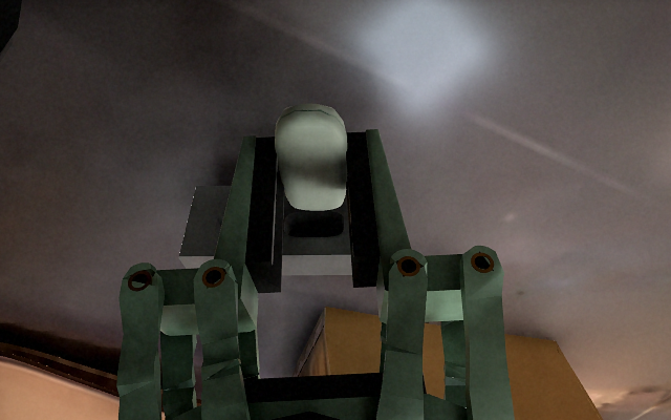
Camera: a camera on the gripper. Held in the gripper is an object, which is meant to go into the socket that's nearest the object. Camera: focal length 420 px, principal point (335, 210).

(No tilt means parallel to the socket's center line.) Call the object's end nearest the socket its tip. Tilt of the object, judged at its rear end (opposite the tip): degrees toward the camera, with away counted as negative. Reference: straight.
4°

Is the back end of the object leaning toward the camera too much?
Yes

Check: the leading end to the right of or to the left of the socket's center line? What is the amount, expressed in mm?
Right, 2 mm

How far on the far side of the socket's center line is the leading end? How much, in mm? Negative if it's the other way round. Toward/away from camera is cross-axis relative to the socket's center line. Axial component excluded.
4

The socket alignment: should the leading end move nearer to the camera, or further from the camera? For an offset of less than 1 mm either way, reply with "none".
Nearer

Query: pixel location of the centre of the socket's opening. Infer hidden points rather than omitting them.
(314, 224)

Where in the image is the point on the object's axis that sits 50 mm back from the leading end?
(309, 128)

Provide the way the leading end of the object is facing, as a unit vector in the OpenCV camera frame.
[0.01, 0.51, 0.86]

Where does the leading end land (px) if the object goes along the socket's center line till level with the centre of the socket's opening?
(318, 215)
